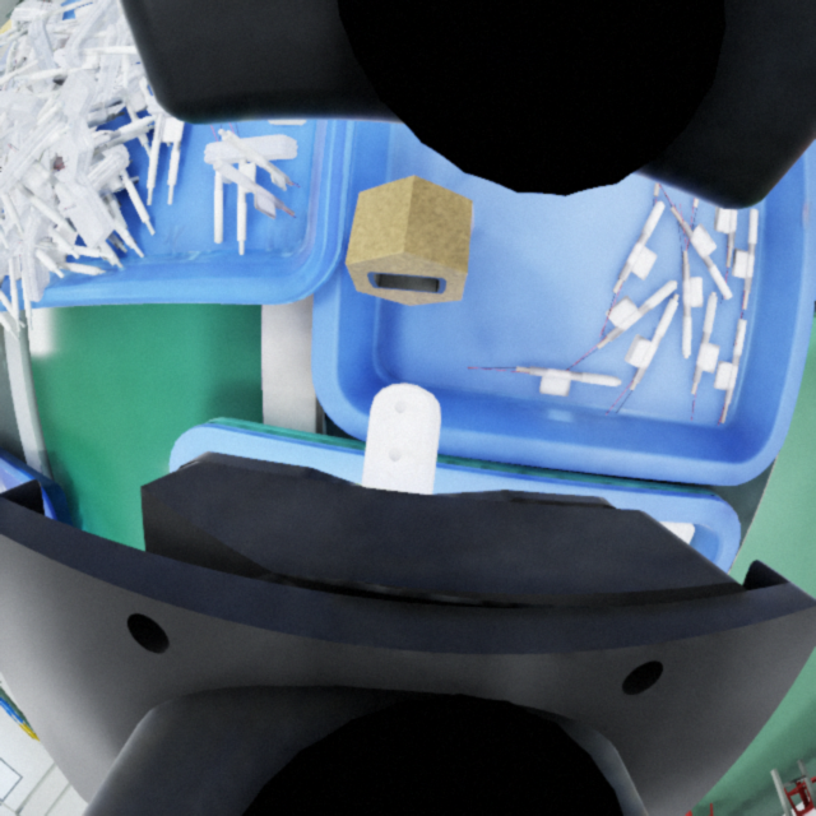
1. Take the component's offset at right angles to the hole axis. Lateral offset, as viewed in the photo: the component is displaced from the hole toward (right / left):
Right
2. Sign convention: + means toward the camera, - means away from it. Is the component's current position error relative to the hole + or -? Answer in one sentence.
The error is +.
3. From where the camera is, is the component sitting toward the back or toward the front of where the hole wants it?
front
